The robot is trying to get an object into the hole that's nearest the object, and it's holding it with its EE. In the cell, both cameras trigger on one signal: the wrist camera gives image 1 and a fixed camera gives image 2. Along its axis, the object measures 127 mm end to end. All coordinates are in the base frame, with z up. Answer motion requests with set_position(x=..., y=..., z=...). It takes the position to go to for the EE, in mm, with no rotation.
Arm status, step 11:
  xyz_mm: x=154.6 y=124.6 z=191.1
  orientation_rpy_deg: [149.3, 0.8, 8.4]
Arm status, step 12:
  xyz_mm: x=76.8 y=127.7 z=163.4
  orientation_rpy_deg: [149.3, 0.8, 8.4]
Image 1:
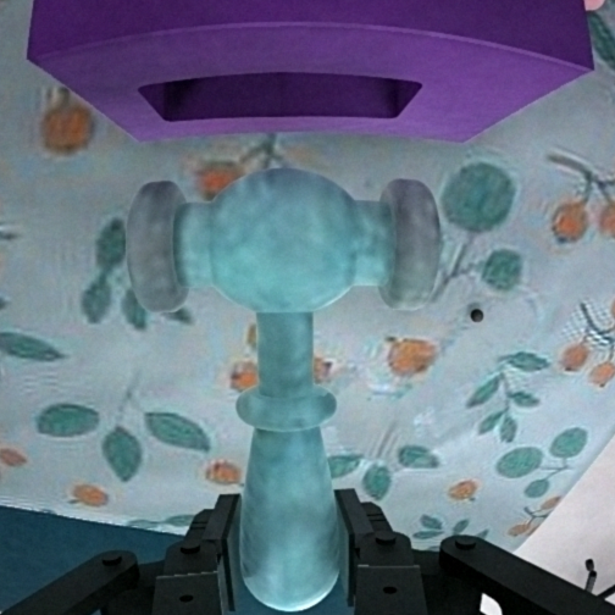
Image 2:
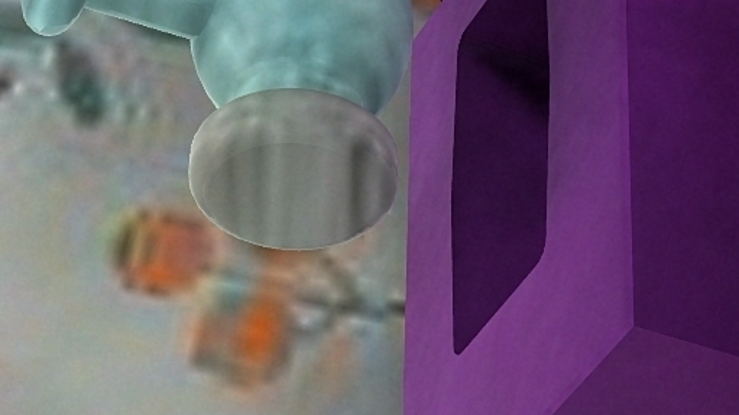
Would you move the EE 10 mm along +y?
set_position(x=76.8, y=137.7, z=163.4)
